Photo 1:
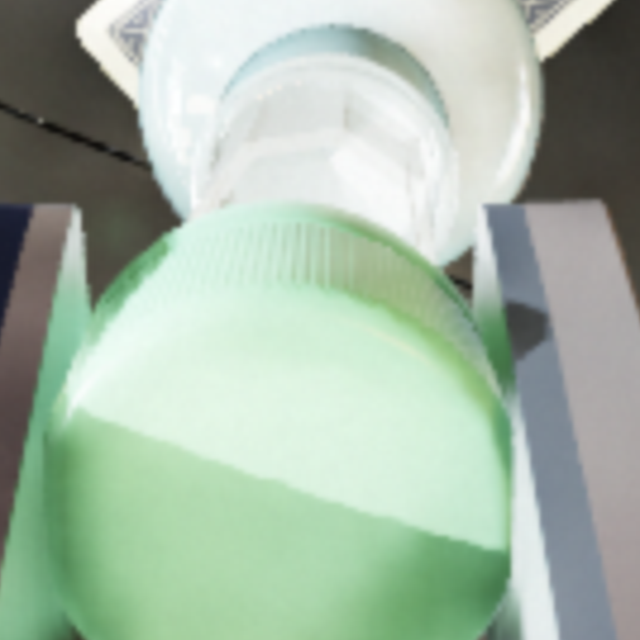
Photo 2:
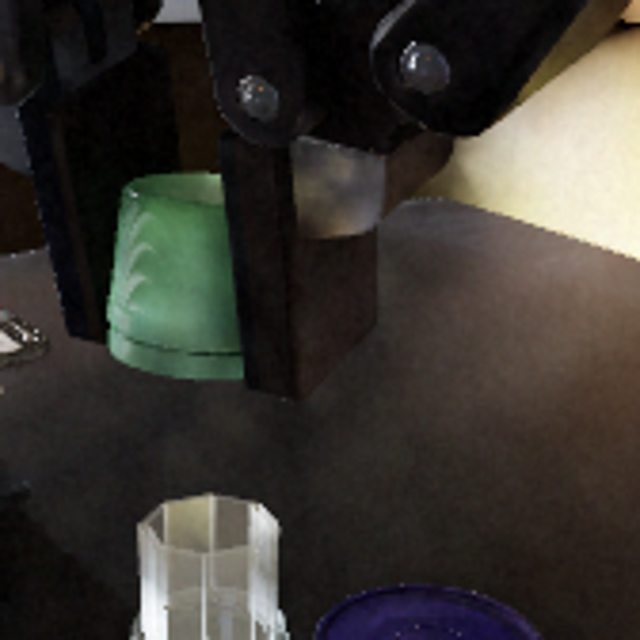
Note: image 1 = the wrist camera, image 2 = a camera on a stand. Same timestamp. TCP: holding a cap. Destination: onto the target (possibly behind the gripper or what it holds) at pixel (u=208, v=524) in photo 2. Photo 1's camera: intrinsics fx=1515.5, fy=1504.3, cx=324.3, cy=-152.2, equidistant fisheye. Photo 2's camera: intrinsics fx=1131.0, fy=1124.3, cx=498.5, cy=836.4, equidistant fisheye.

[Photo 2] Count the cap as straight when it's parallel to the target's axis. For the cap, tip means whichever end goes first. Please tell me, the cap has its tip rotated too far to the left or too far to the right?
Too far to the left.
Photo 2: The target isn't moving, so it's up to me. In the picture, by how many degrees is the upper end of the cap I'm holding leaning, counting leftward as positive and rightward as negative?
-4.5°
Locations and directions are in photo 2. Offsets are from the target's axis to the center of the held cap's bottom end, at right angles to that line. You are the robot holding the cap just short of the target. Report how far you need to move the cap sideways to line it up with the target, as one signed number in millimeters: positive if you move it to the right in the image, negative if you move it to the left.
+1.3 mm
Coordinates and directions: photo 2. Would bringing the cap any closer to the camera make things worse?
Yes
